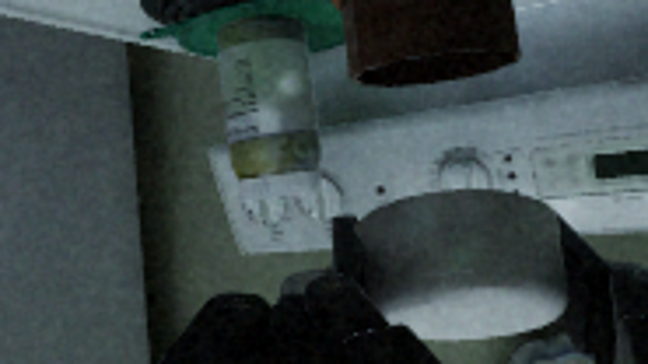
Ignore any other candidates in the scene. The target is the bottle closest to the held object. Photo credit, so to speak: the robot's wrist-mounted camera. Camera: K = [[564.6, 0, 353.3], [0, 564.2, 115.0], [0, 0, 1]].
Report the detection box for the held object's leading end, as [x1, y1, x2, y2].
[352, 187, 557, 261]

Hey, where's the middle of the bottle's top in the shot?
(435, 70)

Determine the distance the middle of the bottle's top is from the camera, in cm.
16.0 cm

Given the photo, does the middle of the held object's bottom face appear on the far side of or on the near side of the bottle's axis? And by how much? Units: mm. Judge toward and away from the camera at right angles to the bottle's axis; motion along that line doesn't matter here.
Can't tell exactly from this view: somewhere between 15.0 mm to the near side and 9.0 mm to the far side. I'd look again from closer, or from another side.

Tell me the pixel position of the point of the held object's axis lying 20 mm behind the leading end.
(461, 305)

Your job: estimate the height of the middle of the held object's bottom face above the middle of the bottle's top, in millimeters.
44.0 mm

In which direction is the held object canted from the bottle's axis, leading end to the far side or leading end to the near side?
far side

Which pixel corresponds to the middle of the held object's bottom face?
(452, 230)

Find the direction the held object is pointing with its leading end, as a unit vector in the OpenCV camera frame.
[-0.02, -0.84, 0.53]

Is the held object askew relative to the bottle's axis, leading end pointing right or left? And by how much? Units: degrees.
0°

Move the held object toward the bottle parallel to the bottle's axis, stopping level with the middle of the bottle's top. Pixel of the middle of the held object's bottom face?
(433, 71)

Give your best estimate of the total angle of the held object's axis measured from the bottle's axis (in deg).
26°
